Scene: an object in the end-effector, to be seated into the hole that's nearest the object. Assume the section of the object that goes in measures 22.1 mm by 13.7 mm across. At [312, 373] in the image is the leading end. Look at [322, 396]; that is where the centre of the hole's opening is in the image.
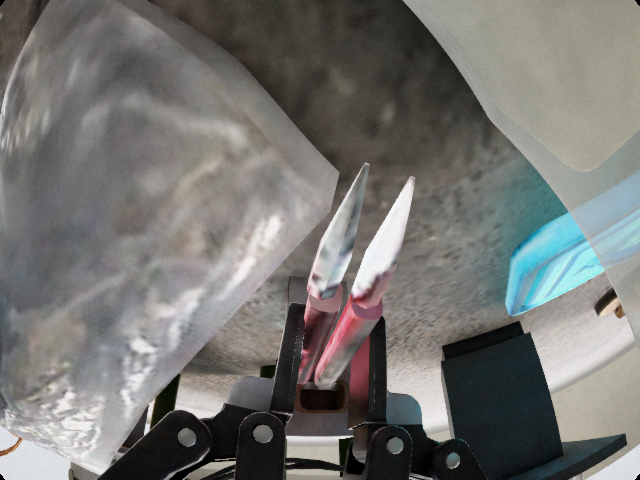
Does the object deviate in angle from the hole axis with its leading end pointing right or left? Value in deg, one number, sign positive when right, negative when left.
-1
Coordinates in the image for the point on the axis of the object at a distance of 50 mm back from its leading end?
[337, 320]
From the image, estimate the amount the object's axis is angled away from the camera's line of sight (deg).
23 degrees
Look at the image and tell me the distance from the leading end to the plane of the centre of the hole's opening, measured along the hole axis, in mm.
12.4 mm
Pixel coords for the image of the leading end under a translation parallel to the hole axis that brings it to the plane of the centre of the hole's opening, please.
[309, 379]
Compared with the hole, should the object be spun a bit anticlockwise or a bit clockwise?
anticlockwise
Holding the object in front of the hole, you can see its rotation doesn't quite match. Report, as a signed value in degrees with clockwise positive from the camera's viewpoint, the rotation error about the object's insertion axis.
+7 degrees
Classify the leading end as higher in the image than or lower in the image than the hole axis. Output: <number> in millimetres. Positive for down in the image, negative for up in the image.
-8.7
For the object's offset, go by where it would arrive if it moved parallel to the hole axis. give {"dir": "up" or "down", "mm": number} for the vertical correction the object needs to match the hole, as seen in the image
{"dir": "down", "mm": 8.7}
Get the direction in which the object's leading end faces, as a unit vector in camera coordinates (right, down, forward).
[-0.19, 0.75, 0.64]
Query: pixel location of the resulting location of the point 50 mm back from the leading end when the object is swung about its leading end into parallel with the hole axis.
[336, 331]
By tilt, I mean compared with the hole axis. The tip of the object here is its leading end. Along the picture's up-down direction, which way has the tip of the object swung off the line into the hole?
Downward
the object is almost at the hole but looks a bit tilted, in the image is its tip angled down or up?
its tip is angled down.
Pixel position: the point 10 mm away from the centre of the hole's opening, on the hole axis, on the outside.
[326, 392]
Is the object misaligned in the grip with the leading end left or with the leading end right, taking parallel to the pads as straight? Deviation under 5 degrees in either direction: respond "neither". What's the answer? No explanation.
neither
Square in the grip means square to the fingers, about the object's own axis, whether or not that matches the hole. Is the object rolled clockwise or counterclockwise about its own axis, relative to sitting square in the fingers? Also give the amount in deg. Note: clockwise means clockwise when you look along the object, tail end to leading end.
0 degrees
